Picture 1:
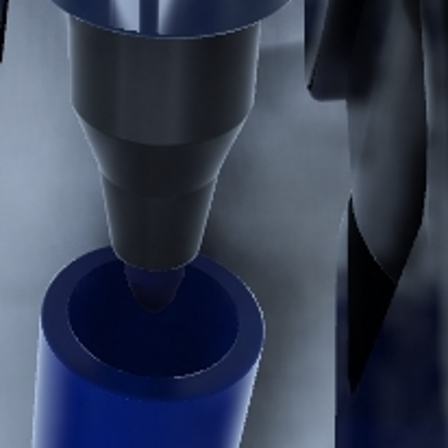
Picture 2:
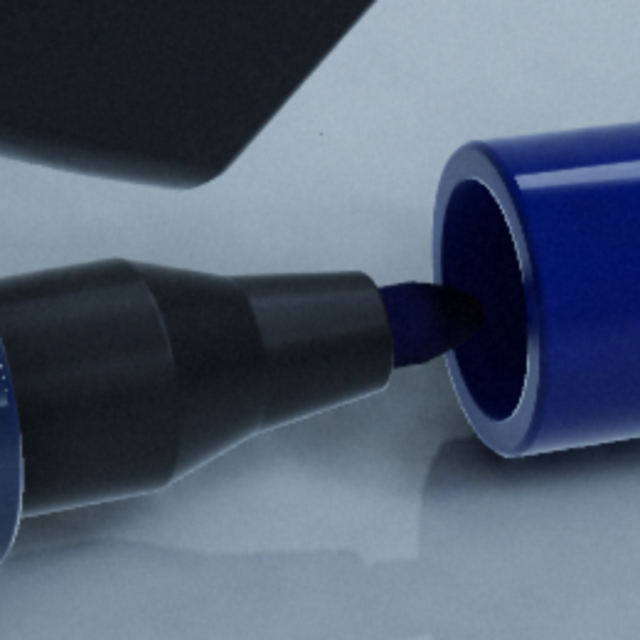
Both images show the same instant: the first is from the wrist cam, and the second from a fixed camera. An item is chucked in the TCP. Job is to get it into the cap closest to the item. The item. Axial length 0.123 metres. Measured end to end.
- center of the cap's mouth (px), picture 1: (153, 314)
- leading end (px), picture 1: (153, 308)
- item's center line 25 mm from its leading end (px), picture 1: (163, 42)
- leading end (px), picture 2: (482, 310)
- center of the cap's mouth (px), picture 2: (484, 299)
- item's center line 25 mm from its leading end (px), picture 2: (64, 387)
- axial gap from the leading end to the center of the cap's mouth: 0.1 mm
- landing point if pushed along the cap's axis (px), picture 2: (484, 309)
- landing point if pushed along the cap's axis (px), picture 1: (153, 309)
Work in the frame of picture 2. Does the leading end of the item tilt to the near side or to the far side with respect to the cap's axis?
far side
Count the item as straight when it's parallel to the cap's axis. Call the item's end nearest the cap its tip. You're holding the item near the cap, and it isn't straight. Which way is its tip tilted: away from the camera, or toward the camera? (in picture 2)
away
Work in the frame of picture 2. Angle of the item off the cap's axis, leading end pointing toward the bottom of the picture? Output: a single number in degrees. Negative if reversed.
-2
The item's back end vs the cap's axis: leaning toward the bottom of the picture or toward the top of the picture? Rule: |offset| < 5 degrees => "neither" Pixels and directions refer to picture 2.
neither
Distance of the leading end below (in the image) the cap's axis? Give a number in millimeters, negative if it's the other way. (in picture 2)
0.6
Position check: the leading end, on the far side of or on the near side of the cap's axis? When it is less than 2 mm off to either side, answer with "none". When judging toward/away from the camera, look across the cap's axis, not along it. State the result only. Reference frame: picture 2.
none
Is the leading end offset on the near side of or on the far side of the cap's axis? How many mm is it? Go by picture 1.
far side, 0.6 mm
